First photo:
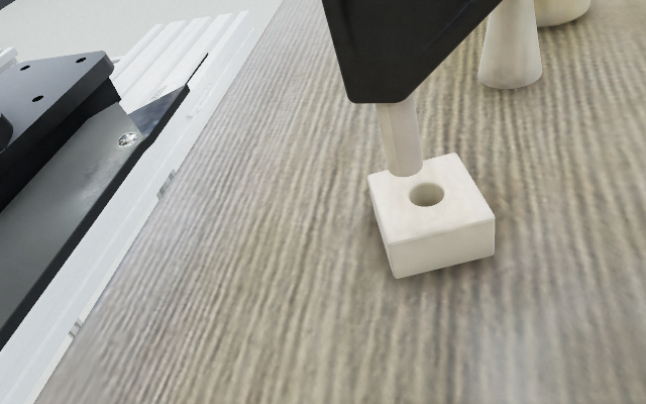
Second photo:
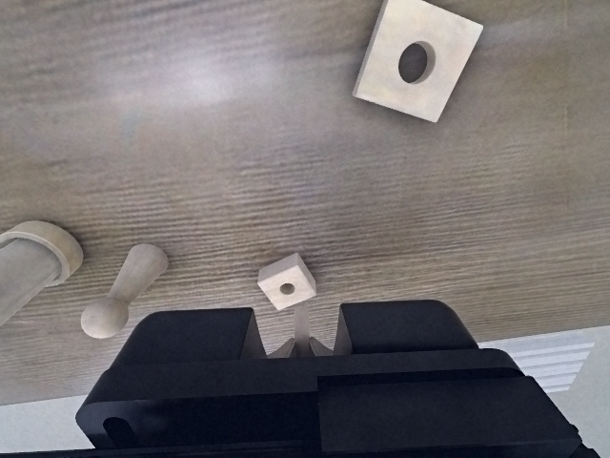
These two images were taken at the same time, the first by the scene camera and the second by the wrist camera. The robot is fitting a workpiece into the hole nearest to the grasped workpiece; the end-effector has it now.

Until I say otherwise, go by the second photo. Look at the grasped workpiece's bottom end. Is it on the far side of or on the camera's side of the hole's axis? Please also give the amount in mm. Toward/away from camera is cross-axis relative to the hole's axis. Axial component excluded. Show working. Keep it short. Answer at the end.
The second photo: leading end at [301, 310], hole at [287, 289]
The first photo: leading end at [405, 167], hole at [426, 193]
Let g be the gap along the axis, d the offset away from the second photo's camera, and s the offset to the right in the second photo
s ≈ 8.5 mm
In the second photo it looks 12.5 mm out along the axis: 0.66 g + 0.75 d - 0.03 s = 12.5
In the first photo it looks -4.4 mm across the axis (right is positive): -0.97 d - 0.25 s = -4.4
Solving: g = 16.7 mm, d = 2.3 mm
Final answer: far side, 2.3 mm
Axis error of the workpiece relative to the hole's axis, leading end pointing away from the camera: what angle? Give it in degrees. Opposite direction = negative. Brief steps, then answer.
If it were straight, the workpiece would be seen about 46° from end-on
It's seen about 47° from end-on
Its back end leans 47 - 46 = 1° away from the camera, so its leading end points towards the camera
Final answer: -1
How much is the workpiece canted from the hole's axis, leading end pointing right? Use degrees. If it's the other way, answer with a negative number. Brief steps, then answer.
Leading end at [301, 310]
30 mm back along its center line: [302, 353]
If it were straight, that would be at [303, 352]
The difference has a component of 1.2 px left
At about 1.91 px/mm, that's 1.2 / 1.91 = 0.6 mm
Its back end leans asin(0.6 / 30) = 1° that way, so its leading end points right
Final answer: 1
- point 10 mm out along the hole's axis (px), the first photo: [423, 166]
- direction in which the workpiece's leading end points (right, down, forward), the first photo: [0.23, 0.74, 0.63]
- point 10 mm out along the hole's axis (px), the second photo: [287, 300]
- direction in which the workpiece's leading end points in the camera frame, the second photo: [-0.03, -0.51, 0.86]
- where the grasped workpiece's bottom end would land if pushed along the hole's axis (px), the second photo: [300, 291]
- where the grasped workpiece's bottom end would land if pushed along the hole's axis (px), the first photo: [412, 213]
